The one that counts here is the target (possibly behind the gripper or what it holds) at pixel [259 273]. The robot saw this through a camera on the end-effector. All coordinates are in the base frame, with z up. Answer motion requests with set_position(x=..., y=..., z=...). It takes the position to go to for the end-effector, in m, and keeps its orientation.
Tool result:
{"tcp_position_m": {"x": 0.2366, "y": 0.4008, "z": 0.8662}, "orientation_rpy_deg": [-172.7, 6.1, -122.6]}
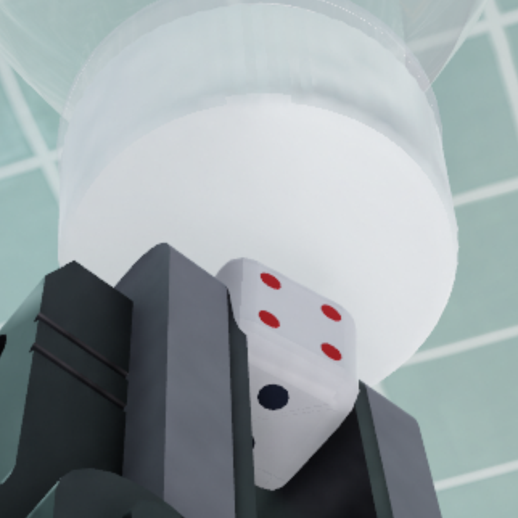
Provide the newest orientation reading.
[-172.7, 6.1, -122.6]

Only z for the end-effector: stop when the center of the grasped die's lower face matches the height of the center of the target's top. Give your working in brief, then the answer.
Now at {"x": 0.2366, "y": 0.4008, "z": 0.8662}
Move by {"x": 0.0000, "y": 0.0000, "z": -0.0039}
x: 0.2366 + 0.0000 = 0.2366
y: 0.4008 + 0.0000 = 0.4008
z: 0.8662 - 0.0039 = 0.8623
Answer: set_position(x=0.2366, y=0.4008, z=0.8623)
